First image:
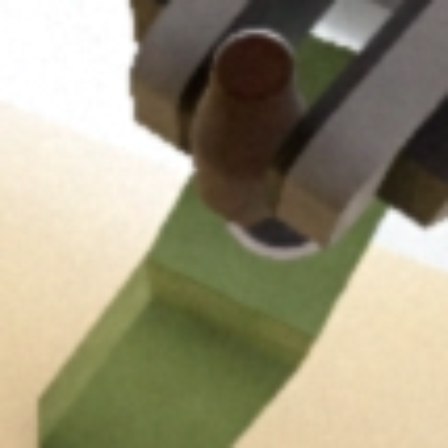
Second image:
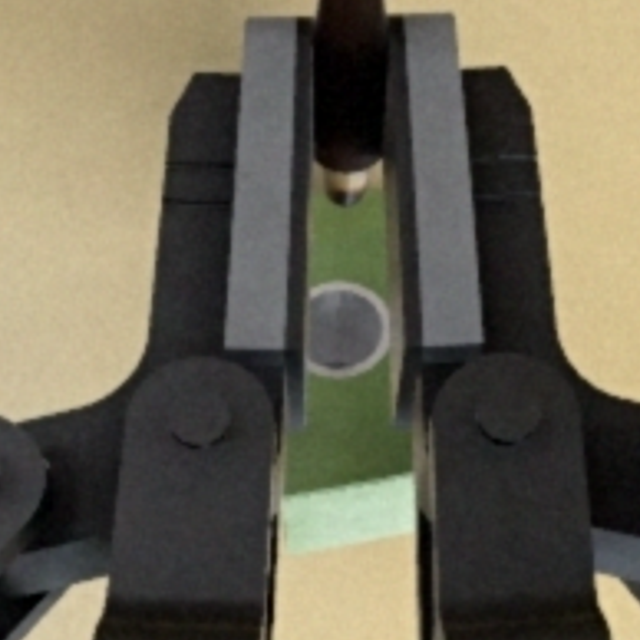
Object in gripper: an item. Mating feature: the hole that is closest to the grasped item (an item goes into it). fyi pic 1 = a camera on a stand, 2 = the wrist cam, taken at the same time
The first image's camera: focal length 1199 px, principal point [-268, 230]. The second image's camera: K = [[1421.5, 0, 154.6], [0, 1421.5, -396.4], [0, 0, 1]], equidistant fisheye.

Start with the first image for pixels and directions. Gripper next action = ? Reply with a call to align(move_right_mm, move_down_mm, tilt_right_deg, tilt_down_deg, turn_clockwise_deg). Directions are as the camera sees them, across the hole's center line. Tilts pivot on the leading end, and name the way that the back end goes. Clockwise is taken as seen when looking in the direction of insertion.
align(5.7, -5.4, 1, 0, 0)
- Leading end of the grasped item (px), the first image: [242, 202]
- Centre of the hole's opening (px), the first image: [282, 203]
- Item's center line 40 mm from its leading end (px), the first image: [252, 77]
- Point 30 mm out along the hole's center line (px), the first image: [300, 131]
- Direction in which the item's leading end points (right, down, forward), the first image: [0.37, 0.21, 0.91]
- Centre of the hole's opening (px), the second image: [338, 329]
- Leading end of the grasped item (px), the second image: [345, 188]
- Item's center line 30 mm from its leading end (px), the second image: [350, 41]
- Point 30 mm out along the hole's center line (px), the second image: [342, 224]
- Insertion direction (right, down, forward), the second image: [0.09, 0.79, 0.61]
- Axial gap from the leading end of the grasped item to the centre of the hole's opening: 24 mm
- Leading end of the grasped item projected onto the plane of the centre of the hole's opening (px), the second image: [342, 275]
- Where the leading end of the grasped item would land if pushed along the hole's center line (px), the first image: [237, 250]
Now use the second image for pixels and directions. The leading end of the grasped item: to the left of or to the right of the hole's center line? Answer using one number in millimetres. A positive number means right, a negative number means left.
0
